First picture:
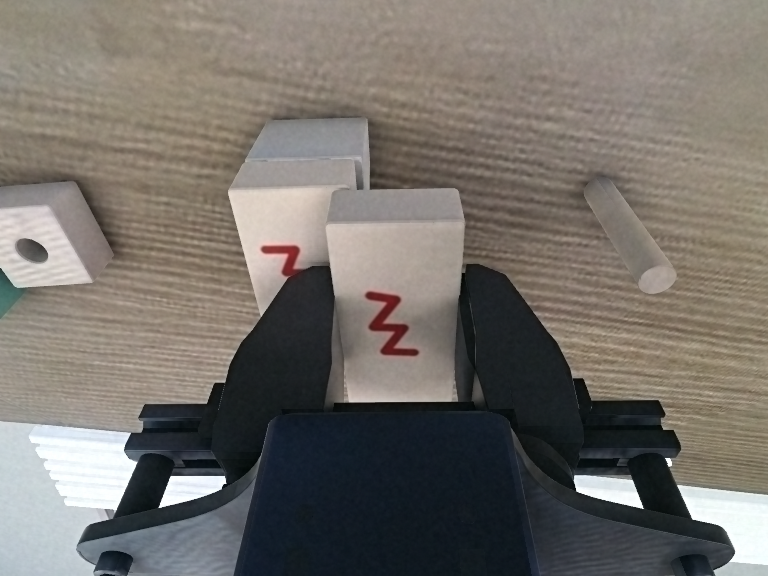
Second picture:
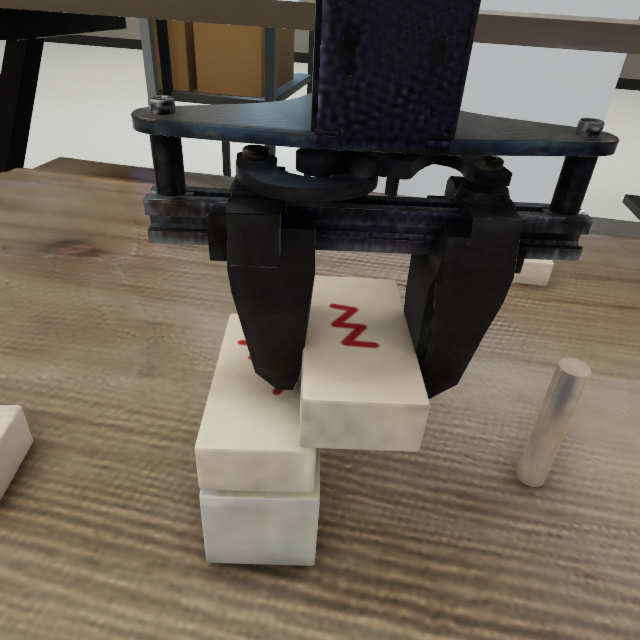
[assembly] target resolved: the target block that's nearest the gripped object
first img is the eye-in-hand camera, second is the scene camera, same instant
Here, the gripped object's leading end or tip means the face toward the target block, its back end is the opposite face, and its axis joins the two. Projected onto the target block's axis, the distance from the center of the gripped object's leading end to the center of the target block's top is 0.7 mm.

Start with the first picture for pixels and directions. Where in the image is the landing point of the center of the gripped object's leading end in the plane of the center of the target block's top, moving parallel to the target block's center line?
[397, 288]
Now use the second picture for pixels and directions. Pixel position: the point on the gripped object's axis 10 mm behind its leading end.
[355, 343]
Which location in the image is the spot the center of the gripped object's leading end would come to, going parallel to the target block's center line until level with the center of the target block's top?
[351, 374]
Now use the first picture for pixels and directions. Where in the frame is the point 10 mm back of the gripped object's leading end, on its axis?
[397, 315]
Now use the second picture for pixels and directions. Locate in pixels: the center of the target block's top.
[265, 370]
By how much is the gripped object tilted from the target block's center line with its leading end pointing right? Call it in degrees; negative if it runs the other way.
0
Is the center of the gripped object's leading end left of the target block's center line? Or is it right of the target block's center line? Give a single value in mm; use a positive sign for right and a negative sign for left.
24.4
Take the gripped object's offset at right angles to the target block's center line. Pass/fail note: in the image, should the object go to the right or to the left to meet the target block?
To the left
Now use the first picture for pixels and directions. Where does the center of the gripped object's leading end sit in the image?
[397, 290]
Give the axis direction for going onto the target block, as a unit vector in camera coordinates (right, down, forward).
[0.02, -0.63, 0.78]
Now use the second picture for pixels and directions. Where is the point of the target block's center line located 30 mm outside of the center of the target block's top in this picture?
[265, 276]
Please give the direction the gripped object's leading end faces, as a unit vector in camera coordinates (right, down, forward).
[-0.06, 0.84, 0.53]
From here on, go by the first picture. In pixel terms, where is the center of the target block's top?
[306, 289]
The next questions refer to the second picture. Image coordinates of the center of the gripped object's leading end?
[351, 372]
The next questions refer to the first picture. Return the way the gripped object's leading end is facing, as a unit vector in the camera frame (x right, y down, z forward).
[0.02, -0.62, 0.78]
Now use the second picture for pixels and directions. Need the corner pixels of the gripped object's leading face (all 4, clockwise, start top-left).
[303, 314], [390, 318], [420, 453], [297, 449]
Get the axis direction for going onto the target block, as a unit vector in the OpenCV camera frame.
[-0.05, 0.84, 0.54]
